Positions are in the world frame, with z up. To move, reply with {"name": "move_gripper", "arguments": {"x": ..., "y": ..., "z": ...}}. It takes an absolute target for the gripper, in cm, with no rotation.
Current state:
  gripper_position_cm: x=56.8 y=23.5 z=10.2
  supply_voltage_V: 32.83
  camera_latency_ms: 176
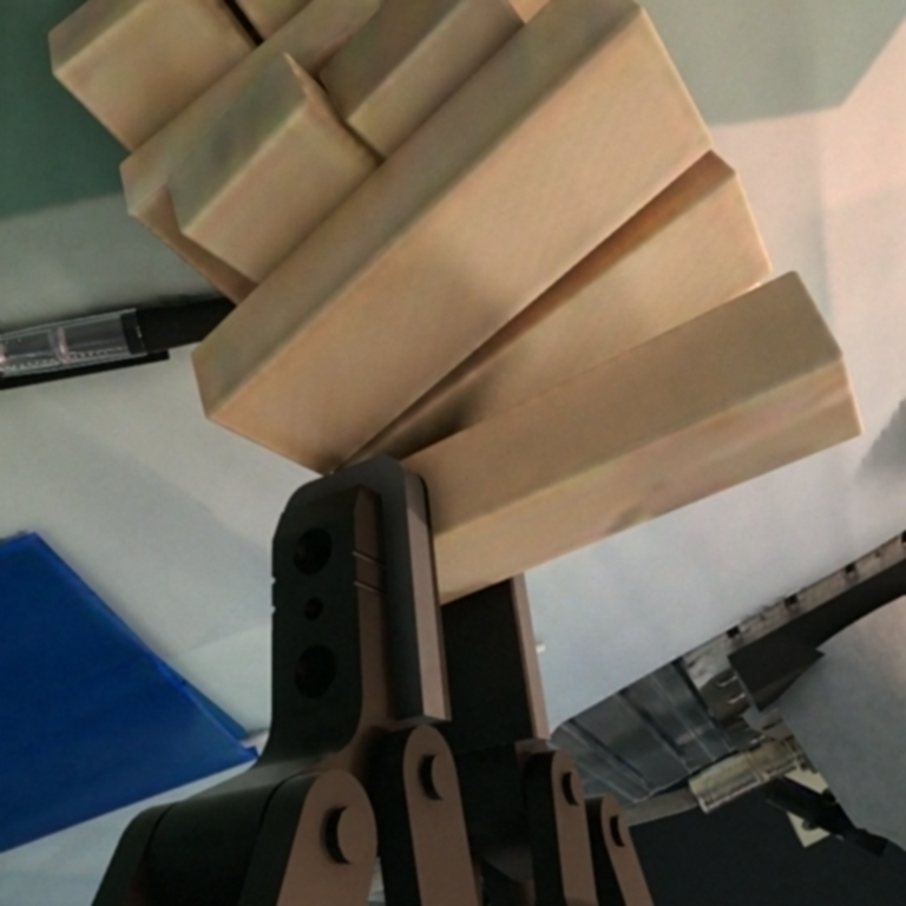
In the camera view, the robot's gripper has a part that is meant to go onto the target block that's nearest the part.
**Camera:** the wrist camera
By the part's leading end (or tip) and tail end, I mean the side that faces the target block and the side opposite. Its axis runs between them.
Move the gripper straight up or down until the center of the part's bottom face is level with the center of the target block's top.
{"name": "move_gripper", "arguments": {"x": 56.8, "y": 23.5, "z": 9.2}}
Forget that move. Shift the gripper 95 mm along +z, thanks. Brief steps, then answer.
Now at x=56.8 y=23.5 z=10.2
Move by x=0.0 y=0.0 z=9.5
x: 56.8 + 0.0 = 56.8
y: 23.5 + 0.0 = 23.5
z: 10.2 + 9.5 = 19.7
Answer: {"name": "move_gripper", "arguments": {"x": 56.8, "y": 23.5, "z": 19.7}}
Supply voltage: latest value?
32.83 V
